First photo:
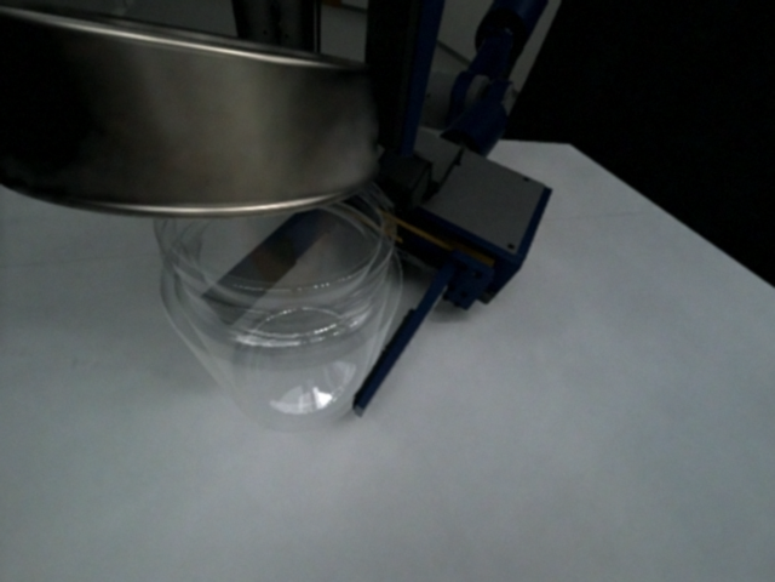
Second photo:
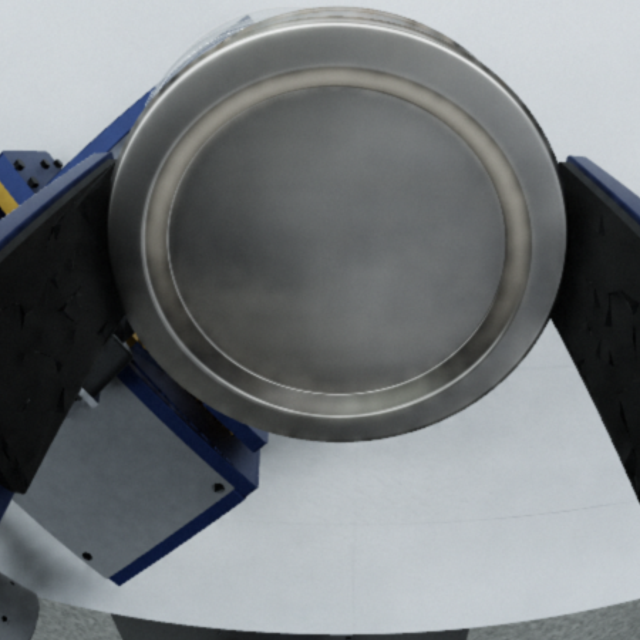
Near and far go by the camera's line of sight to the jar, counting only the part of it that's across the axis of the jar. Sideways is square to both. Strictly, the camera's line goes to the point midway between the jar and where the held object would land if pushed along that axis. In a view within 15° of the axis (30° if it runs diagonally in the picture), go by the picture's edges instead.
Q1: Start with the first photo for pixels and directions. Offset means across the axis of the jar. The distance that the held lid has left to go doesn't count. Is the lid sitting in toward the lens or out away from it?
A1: out
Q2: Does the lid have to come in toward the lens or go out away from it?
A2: in
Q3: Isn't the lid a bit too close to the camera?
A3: No
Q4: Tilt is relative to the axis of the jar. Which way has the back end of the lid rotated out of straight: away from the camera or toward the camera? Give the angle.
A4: Away from the camera, 11°
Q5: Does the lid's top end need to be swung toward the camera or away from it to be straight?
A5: The top end needs to be swung toward the camera.
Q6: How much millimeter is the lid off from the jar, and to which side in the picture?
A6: 12.4 mm to the left
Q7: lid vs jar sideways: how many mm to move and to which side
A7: 12.4 mm, right
